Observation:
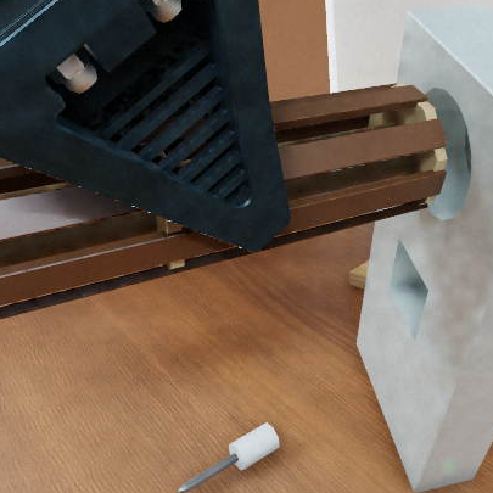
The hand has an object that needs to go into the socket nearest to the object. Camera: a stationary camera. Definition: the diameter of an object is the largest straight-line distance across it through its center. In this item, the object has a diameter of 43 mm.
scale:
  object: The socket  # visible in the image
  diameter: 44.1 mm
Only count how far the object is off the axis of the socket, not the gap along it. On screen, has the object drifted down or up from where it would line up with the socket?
Up
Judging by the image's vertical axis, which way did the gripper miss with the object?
Up
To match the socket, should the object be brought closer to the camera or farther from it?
Closer
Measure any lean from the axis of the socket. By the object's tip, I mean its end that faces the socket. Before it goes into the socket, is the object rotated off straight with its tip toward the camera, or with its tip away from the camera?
It's rotated with its tip away from the camera.
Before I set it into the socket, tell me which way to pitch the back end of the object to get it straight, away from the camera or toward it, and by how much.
Away from the camera by 12°
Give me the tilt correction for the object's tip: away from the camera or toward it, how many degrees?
Toward the camera, 12°
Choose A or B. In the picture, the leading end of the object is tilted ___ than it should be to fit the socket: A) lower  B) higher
B
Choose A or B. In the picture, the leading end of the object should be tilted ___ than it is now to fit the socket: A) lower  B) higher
A
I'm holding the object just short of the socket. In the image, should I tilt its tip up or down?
Down
